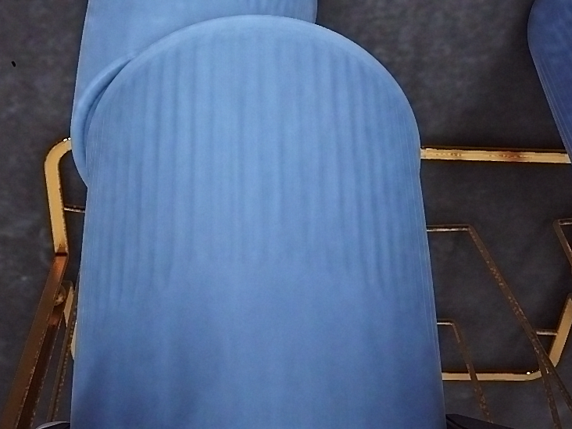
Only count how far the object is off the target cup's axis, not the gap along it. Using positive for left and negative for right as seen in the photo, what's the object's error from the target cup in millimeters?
-19.4 mm

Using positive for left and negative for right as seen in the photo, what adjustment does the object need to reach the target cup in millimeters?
+19.4 mm

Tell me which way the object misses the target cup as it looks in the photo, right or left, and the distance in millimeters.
Right, 19.4 millimeters

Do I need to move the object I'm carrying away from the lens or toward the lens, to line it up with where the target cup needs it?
I need to move it toward the lens.
